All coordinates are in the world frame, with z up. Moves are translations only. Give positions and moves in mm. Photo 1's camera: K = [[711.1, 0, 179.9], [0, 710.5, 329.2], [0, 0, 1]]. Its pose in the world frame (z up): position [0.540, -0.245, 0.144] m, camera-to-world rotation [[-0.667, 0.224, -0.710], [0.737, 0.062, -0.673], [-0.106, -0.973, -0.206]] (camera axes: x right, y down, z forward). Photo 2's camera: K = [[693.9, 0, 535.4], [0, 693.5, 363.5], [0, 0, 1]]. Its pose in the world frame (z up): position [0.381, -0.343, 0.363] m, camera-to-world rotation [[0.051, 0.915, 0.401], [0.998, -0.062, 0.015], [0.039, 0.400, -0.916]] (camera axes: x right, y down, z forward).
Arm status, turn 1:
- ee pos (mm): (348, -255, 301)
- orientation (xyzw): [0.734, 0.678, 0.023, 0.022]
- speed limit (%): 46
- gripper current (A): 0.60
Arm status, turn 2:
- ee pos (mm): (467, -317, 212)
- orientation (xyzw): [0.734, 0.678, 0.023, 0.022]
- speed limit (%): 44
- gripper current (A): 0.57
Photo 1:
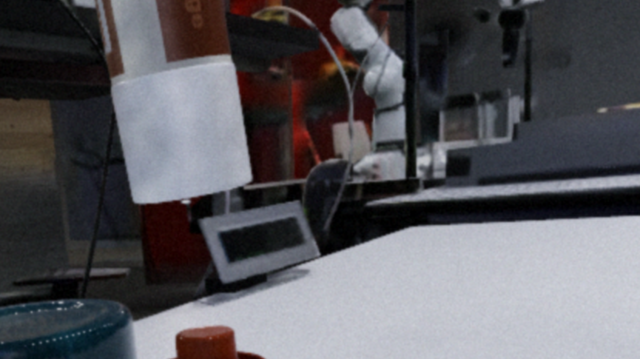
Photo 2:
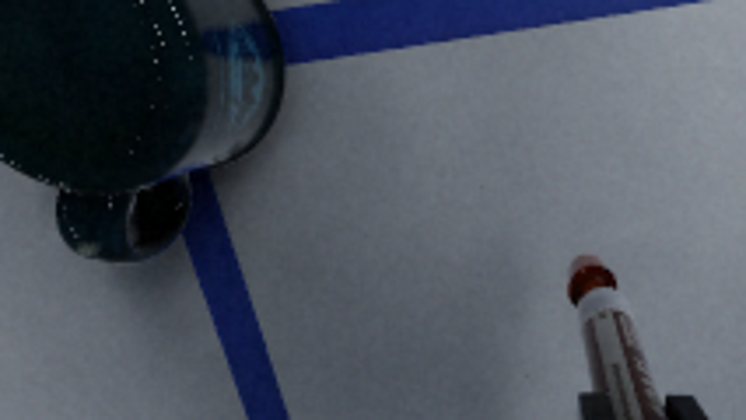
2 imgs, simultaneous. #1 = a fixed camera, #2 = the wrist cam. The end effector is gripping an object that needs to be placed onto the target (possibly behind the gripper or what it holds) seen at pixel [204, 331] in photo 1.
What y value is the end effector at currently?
-317 mm
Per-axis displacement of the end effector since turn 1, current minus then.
(119, -62, -89)
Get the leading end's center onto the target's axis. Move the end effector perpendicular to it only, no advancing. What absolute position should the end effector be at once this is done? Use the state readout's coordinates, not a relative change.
(467, -317, 212)
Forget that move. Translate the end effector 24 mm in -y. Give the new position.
(467, -341, 212)
